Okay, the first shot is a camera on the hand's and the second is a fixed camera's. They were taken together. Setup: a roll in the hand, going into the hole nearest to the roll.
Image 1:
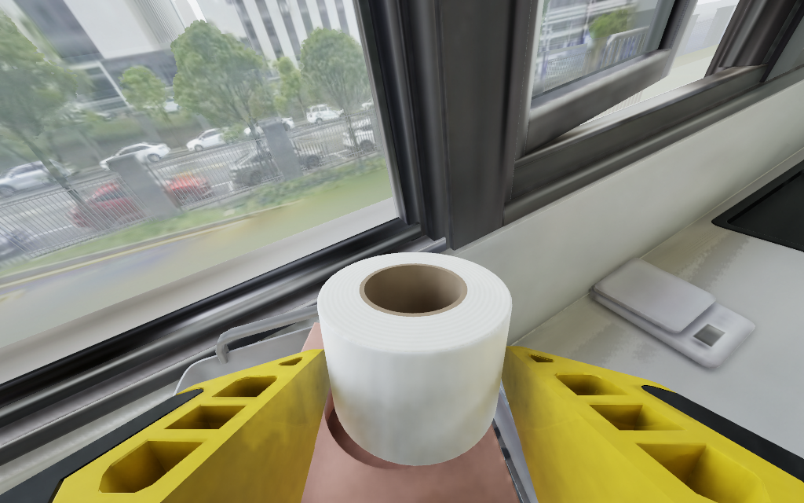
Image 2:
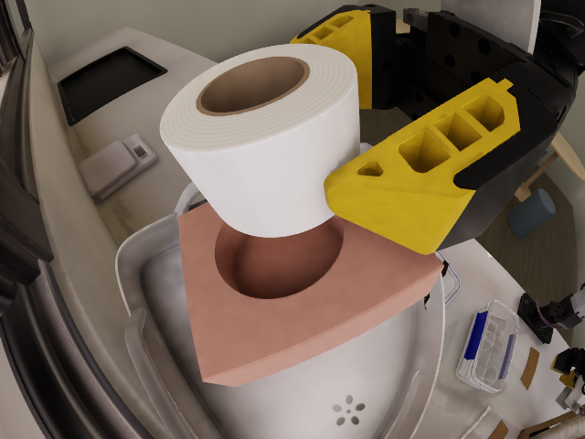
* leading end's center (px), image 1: [413, 376]
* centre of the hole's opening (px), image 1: [391, 393]
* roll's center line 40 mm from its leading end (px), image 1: [412, 289]
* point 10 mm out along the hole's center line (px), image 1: [393, 378]
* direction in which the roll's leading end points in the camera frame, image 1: [0.03, 0.93, 0.36]
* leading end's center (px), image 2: [282, 169]
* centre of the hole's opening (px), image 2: [275, 234]
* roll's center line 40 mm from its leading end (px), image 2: [252, 86]
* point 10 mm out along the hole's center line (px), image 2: [268, 221]
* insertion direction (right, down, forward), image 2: [0.24, 0.61, 0.75]
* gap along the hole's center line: 28.1 mm
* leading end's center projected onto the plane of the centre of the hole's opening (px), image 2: [297, 212]
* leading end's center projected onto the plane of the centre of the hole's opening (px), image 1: [406, 423]
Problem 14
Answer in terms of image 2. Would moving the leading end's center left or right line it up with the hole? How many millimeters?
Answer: left, 14.0 mm
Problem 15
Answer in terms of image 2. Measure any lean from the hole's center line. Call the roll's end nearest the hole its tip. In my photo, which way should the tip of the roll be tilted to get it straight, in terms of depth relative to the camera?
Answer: Toward the camera
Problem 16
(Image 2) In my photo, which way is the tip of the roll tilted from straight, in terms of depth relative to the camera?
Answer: Away from the camera
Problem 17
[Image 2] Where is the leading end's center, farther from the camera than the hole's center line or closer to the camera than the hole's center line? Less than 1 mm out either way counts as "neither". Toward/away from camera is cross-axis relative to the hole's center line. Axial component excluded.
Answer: farther
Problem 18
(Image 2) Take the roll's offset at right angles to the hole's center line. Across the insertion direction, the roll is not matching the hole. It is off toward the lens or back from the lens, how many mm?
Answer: Back from the lens, 7.7 mm.
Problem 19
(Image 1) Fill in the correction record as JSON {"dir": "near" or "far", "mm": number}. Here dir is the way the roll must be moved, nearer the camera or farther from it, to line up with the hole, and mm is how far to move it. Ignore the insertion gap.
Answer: {"dir": "far", "mm": 13.3}
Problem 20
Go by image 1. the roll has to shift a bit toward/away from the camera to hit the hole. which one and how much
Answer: away, 13.3 mm
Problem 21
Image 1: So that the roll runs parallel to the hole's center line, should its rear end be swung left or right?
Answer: right
